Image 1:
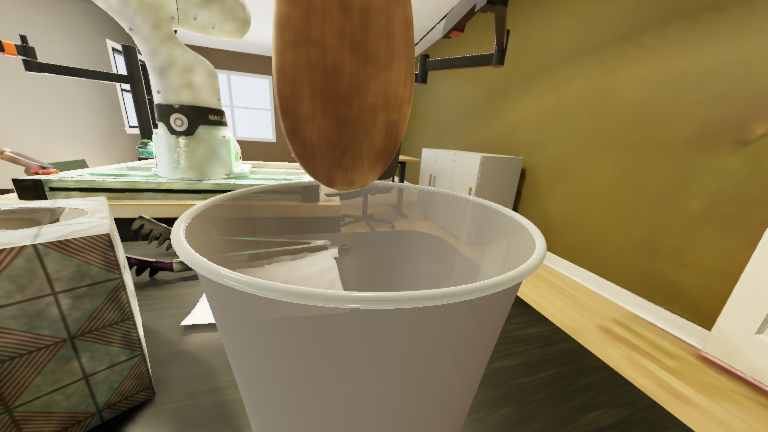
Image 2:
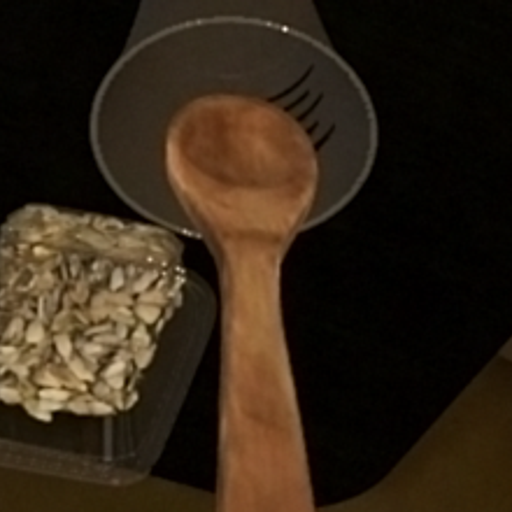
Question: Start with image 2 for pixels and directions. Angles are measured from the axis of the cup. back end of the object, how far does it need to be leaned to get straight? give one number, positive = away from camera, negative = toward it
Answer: +3.6°
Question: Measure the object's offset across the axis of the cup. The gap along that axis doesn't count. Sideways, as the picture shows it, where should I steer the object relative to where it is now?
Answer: Further left
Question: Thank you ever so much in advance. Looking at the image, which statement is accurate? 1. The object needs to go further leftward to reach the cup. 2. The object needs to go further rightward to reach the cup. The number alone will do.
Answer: 1
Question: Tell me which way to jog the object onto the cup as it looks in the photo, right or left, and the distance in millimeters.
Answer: Left, 1 millimeter
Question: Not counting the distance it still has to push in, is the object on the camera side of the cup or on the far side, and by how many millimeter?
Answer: On the camera side, 16 mm.
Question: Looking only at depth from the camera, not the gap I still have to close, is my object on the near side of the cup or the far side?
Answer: It's on the near side.
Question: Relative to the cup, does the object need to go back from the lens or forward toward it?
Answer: Back from the lens, 16 mm.
